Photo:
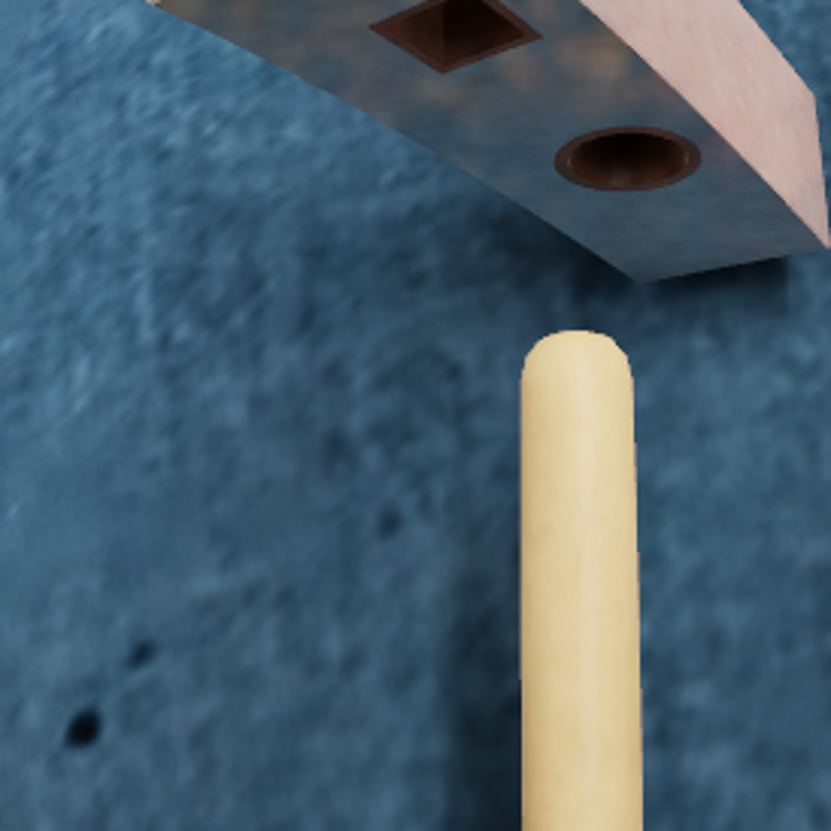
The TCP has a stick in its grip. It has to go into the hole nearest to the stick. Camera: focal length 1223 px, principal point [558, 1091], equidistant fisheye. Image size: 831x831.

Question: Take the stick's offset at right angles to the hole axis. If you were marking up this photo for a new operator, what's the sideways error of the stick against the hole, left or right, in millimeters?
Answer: Left, 7.7 mm

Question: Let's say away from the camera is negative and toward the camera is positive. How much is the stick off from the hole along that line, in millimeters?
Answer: +8.8 mm

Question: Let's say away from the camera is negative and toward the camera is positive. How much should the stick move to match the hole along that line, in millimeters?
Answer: -8.8 mm
